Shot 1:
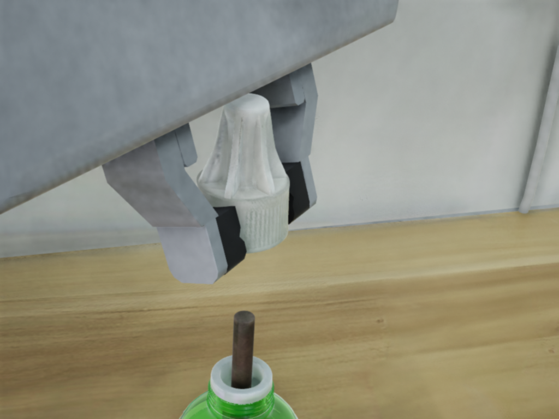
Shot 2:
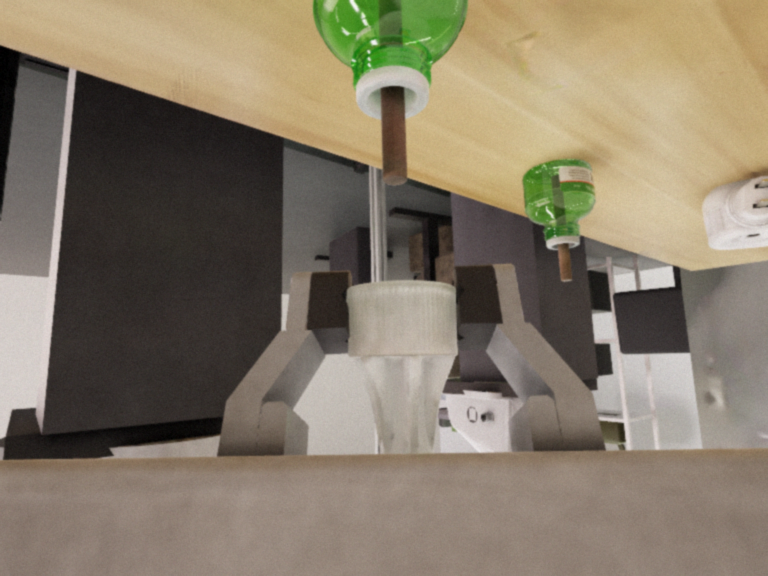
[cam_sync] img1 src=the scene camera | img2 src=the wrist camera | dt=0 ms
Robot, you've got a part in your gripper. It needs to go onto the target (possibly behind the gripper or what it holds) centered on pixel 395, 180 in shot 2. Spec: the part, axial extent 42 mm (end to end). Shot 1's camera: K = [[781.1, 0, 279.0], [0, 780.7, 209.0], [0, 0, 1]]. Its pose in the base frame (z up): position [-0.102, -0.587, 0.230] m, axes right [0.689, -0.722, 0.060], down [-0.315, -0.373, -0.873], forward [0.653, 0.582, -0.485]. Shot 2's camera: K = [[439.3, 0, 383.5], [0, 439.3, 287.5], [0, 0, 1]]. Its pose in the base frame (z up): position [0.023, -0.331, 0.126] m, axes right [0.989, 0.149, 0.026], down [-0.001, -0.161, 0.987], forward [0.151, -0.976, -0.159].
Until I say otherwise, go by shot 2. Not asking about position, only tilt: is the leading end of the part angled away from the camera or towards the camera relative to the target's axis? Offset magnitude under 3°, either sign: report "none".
none
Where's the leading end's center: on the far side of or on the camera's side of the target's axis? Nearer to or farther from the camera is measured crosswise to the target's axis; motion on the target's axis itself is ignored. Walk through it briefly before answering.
Shot 2: leading end at (400, 289), target at (395, 180)
Shot 1: leading end at (241, 229), target at (244, 316)
Let g be the gap along the axis, d the offset away from shot 2's camera, and s the offset to the right in shot 2
s ≈ 0.5 mm
In shot 2 it looks 27.6 mm out along the axis: 0.92 g + 0.39 d = 27.6
In shot 1 it looks -2.3 mm across the axis (right is positive): 0.83 d + 0.55 s = -2.3
Solving: g = 31.3 mm, d = -3.1 mm
Final answer: camera's side
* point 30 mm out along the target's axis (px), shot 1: (248, 236)
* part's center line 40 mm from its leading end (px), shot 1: (245, 106)
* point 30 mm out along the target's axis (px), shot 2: (398, 287)
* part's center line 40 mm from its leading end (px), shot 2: (406, 450)
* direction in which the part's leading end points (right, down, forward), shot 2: [-0.03, -0.99, 0.17]
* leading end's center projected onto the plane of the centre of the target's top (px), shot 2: (396, 176)
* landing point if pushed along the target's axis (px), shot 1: (237, 312)
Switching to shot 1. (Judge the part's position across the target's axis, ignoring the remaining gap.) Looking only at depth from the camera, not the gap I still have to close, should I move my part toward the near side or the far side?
Toward the near side.
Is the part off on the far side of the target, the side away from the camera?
Yes
